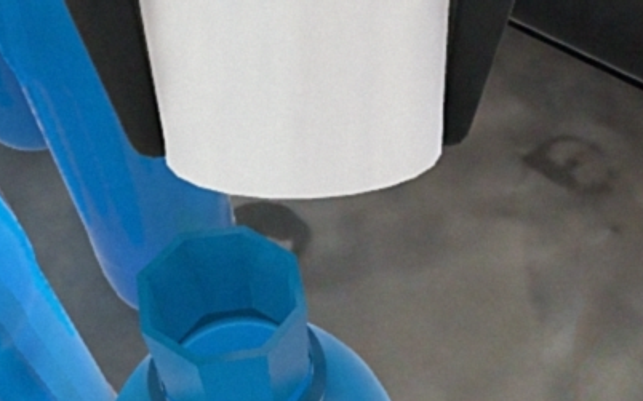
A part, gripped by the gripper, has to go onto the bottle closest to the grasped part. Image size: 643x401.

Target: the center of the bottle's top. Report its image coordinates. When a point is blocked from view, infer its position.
(221, 291)

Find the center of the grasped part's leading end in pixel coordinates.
(305, 147)

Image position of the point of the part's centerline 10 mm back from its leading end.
(299, 51)

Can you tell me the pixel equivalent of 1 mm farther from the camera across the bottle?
5.6

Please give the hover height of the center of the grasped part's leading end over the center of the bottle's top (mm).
27.3

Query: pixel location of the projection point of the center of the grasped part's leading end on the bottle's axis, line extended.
(191, 149)

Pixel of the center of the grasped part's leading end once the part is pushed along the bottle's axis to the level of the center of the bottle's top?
(307, 287)

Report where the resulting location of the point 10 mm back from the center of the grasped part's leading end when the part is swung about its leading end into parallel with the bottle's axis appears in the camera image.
(304, 71)

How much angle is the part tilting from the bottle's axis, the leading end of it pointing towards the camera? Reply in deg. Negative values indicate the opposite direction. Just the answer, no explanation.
26

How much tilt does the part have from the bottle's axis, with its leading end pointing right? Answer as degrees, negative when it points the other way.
0

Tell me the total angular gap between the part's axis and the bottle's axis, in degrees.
26
